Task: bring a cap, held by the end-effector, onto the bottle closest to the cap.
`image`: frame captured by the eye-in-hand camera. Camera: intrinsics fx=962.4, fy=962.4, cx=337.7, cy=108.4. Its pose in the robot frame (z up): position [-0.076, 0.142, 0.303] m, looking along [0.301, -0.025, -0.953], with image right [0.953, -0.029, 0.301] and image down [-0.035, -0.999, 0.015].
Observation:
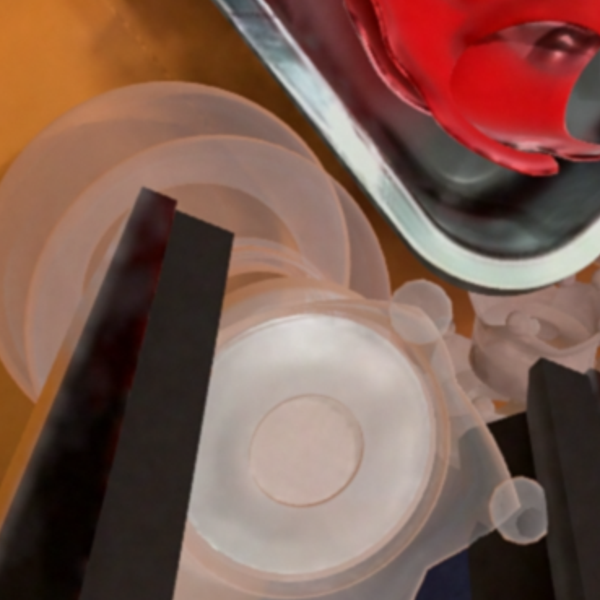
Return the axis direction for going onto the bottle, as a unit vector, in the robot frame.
[0.00, 0.00, -1.00]
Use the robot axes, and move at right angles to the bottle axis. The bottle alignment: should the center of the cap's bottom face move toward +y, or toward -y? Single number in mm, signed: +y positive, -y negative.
-2
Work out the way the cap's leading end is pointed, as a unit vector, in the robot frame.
[0.09, 0.04, -1.00]
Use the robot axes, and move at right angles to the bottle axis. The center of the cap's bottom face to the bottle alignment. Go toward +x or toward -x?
+x
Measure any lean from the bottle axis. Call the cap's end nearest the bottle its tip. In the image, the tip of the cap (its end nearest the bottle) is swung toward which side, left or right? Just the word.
right
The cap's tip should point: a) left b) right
a
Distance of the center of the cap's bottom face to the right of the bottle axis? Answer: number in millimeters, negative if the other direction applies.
-1
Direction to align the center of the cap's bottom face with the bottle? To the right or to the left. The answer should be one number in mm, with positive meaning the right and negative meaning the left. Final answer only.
1
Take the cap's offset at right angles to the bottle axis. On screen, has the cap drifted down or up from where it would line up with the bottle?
Up
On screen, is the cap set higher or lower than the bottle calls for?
higher
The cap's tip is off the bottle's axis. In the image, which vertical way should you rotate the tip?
Down
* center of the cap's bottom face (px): (288, 409)
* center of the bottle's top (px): (253, 365)
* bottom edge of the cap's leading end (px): (287, 540)
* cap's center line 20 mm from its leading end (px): (315, 468)
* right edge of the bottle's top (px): (354, 356)
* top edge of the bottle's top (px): (253, 258)
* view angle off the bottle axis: 20°
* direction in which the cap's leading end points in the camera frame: [-0.22, -0.06, 0.97]
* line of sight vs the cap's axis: 23°
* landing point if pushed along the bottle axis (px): (246, 357)
